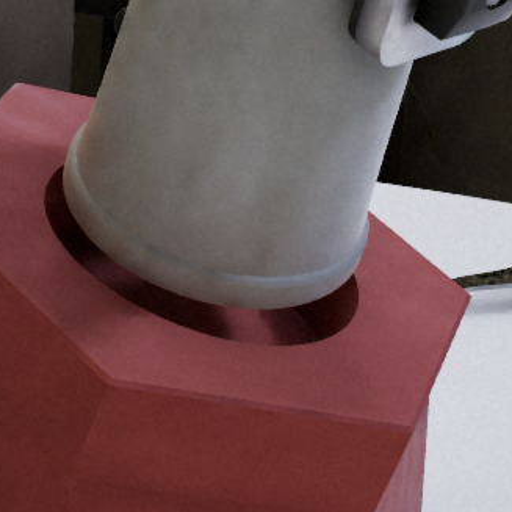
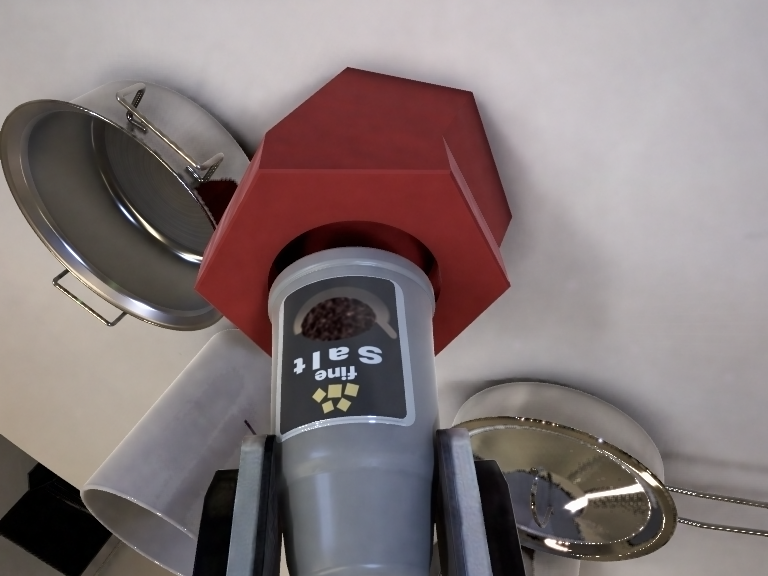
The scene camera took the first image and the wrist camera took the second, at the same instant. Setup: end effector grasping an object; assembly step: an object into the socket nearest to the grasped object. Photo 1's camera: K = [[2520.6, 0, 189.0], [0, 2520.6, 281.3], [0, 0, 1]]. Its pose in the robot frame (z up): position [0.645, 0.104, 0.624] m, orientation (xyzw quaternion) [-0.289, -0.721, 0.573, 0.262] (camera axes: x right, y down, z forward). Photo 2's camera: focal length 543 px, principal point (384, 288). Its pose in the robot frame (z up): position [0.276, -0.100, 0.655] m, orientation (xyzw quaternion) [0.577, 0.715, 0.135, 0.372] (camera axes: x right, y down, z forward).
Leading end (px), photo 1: (211, 215)
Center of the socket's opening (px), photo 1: (203, 244)
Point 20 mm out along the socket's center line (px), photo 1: (250, 129)
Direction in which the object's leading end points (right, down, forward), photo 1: [-0.25, 0.78, 0.58]
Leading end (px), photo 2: (352, 299)
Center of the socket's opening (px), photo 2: (355, 289)
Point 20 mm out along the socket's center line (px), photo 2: (356, 344)
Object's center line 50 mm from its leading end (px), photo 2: (357, 480)
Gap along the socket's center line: 4 mm
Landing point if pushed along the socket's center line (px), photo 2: (351, 288)
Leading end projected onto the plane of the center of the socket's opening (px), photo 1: (201, 239)
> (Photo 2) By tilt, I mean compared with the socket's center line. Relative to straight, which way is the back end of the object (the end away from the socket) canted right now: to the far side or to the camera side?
Far side
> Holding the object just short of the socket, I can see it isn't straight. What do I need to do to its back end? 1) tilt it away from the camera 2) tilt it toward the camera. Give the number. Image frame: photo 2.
2
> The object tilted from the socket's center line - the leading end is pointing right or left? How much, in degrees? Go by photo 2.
Left, 1 degree
